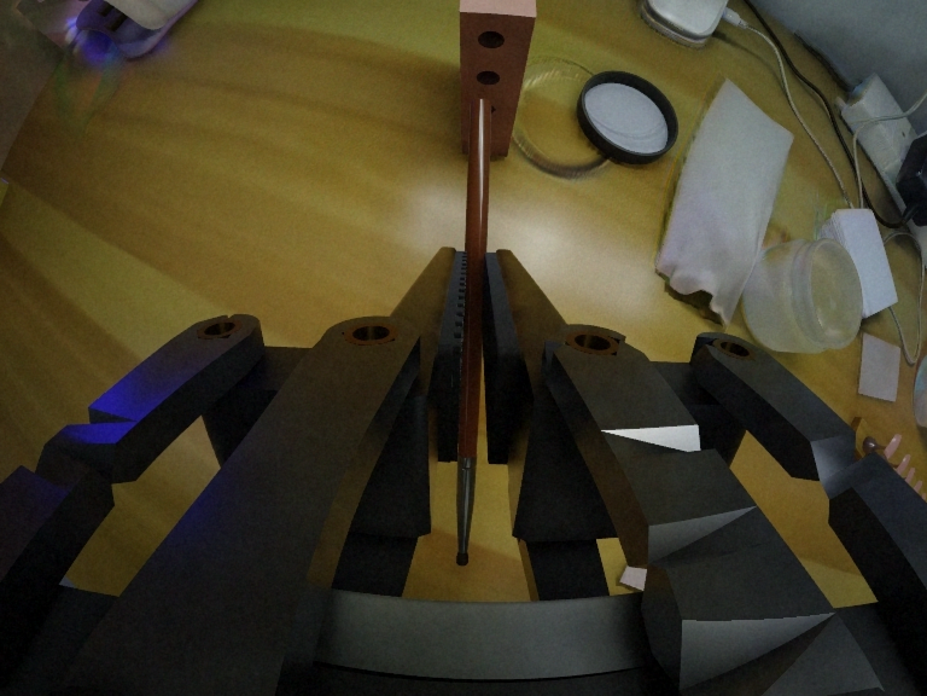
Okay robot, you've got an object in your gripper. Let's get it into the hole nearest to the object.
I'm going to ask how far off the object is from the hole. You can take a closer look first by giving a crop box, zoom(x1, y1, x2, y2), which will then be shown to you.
zoom(420, 30, 590, 200)
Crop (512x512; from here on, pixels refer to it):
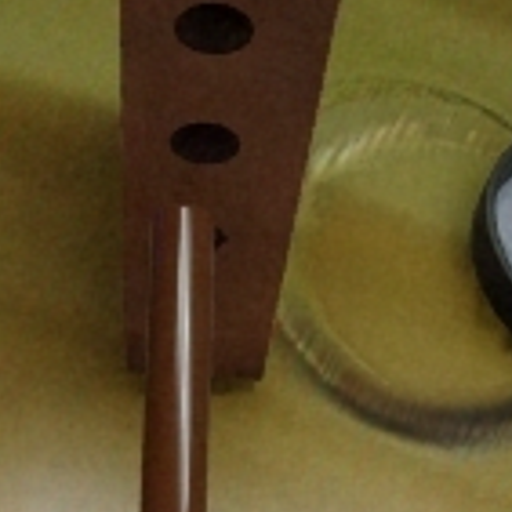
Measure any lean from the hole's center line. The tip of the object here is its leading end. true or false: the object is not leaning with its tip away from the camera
true
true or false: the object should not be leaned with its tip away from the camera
false
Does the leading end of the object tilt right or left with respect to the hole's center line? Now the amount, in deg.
left, 1 deg
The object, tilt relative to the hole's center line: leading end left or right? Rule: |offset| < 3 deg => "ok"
ok
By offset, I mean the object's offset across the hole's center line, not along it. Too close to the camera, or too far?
Too close.
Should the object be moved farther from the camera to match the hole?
Yes
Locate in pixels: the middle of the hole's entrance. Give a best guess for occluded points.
(204, 144)
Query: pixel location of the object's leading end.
(183, 214)
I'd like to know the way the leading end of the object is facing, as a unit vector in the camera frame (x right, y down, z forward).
[0.04, -0.99, -0.11]
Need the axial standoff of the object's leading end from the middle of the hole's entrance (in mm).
12.4 mm
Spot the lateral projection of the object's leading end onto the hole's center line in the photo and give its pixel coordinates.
(201, 229)
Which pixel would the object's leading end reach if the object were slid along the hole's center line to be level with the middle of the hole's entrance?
(187, 128)
